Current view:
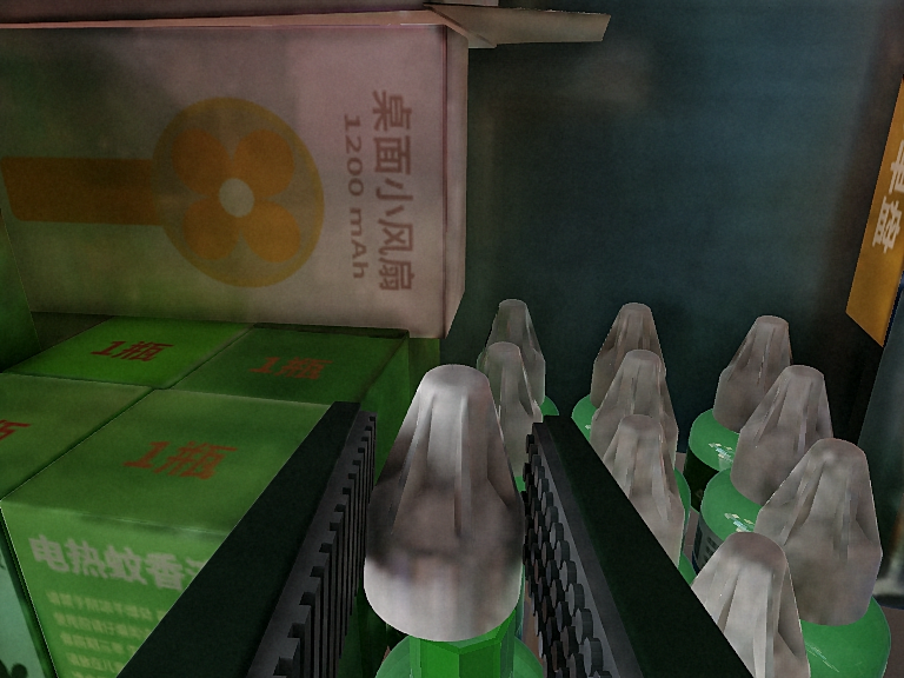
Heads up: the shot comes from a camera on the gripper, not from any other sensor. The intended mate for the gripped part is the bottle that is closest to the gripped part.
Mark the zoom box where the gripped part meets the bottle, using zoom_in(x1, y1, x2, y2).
zoom_in(160, 208, 630, 678)
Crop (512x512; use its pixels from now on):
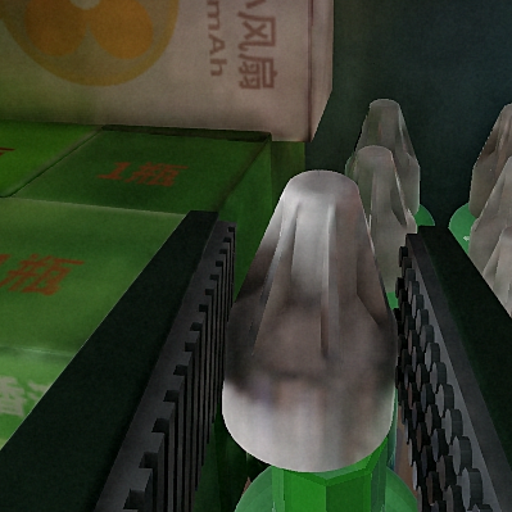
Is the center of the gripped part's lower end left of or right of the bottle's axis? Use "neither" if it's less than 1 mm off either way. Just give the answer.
left
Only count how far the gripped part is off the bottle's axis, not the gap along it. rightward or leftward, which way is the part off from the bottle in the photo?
leftward
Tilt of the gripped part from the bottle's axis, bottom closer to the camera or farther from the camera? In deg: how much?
closer, 1 degree
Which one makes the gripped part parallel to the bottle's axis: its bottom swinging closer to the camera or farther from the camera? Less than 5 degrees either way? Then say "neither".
neither
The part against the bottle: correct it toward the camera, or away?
away
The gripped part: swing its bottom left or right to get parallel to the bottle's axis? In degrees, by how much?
right, 4 degrees
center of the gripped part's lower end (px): (307,404)
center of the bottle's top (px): (329,437)
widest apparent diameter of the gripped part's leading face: 170 px
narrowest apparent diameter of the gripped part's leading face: 124 px
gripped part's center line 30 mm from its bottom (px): (319,239)
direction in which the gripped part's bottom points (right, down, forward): [-0.06, 0.93, 0.37]
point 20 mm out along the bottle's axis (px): (329,349)
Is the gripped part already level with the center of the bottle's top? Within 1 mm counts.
no
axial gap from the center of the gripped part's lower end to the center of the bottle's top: 18.2 mm
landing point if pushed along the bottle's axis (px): (308,487)
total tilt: 4 degrees
